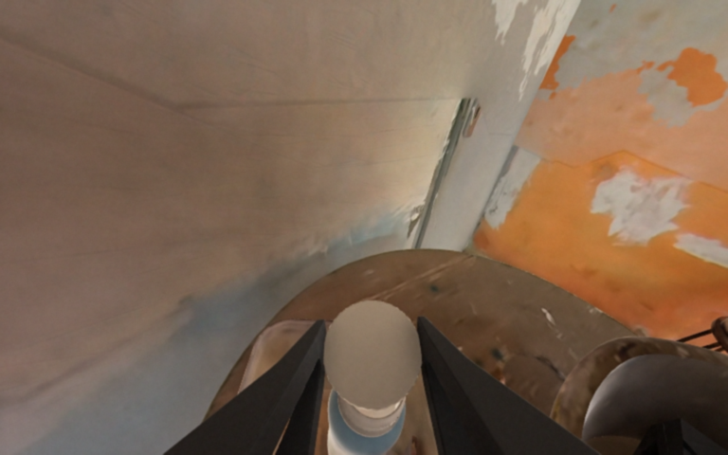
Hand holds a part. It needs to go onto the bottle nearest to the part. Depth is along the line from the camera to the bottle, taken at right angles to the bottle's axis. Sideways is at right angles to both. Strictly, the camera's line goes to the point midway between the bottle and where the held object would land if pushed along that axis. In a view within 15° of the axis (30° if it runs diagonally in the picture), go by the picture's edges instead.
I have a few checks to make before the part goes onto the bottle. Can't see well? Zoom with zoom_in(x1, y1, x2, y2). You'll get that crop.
zoom_in(270, 260, 440, 430)
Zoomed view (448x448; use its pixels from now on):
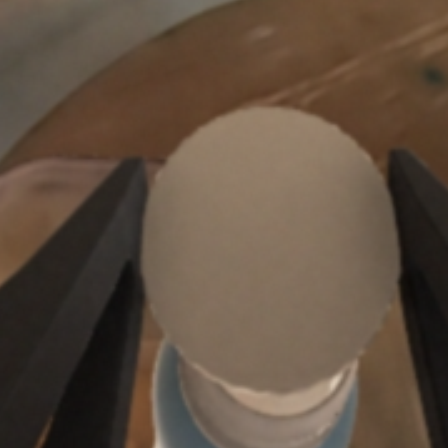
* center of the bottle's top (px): x=276, y=320
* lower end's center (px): x=270, y=249
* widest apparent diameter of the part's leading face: 265 px
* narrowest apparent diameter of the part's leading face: 238 px
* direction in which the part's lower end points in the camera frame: [0.05, 0.62, 0.78]
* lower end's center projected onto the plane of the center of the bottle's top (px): x=249, y=324

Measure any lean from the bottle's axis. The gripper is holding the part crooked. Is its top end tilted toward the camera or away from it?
toward

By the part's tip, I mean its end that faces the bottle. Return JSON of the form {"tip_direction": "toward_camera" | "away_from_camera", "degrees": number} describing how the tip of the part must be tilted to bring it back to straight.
{"tip_direction": "toward_camera", "degrees": 16}

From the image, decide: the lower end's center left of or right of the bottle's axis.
left

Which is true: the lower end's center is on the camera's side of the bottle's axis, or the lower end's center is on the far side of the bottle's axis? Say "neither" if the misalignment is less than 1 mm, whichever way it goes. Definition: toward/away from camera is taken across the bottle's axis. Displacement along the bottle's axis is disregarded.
camera's side

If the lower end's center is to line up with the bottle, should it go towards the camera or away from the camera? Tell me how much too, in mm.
2.9 mm away
